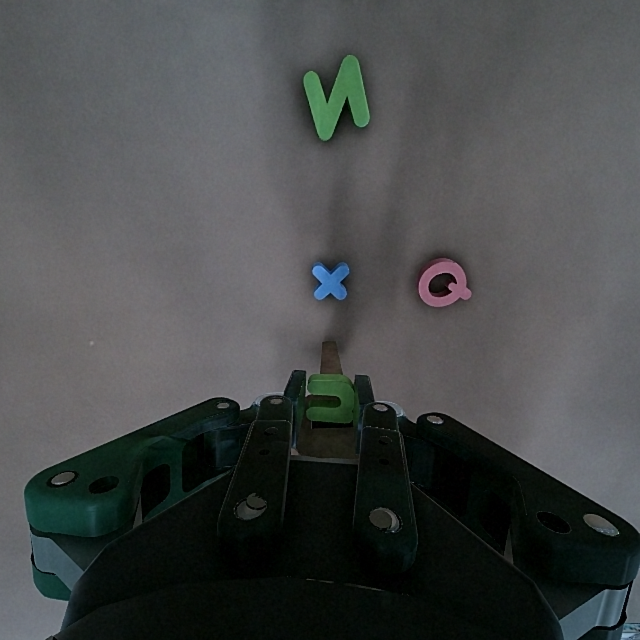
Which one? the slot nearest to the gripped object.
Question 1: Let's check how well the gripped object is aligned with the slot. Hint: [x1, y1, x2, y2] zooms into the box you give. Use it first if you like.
[270, 350, 380, 460]
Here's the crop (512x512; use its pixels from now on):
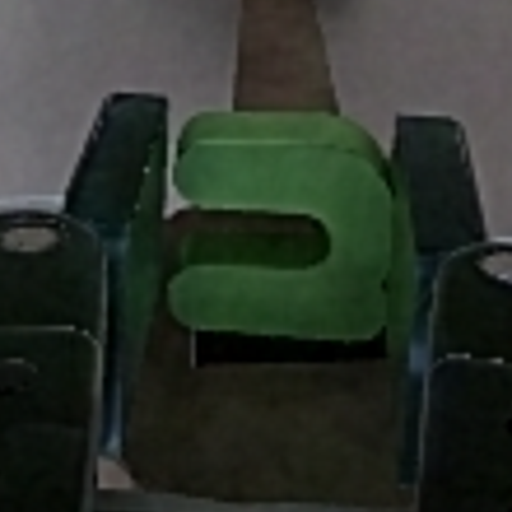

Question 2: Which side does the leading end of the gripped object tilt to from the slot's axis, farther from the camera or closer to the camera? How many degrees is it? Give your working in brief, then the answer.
Leading end at (283, 321)
20 mm back along its center line: (285, 154)
If it were straight, that would be at (280, 179)
The difference has a component of 28.9 px farther from the camera
At about 6.01 px/mm, that's 28.9 / 6.01 = 4.8 mm
Its tail end leans asin(4.8 / 20) = 14° that way, so its leading end points closer to the camera
Final answer: closer, 14 degrees

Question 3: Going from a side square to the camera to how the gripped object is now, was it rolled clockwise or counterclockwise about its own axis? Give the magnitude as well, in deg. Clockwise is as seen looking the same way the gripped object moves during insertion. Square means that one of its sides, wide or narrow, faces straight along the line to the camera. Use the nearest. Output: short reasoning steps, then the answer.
Across its leading end, its midline runs from (188, 319) to (379, 323)
Square to the camera, that would run from (188, 319) to (379, 322)
So it's rolled about 0°
Final answer: 0 degrees

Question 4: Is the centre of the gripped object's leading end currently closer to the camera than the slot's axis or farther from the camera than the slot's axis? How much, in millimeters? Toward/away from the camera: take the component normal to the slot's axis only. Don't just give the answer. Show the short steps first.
Leading end at (283, 321), slot at (301, 331)
Gap along the axis ≈ 4.8 mm
Pushed straight in, it lands at (284, 352)
Its miss has a component of 21.0 px closer to the camera
Scale that way ≈ 6.57 px/mm
Offset = 21.0 / 6.57 = 3.2 mm
Final answer: closer, 3.2 mm

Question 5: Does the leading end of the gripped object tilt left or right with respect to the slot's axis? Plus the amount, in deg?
left, 1 degree
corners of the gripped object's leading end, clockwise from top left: (191, 299), (377, 303), (382, 344), (185, 340)
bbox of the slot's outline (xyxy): [190, 299, 415, 365]
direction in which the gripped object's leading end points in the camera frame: [0.00, 0.97, 0.23]
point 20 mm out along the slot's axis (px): (298, 194)
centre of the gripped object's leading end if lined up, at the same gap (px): (300, 300)
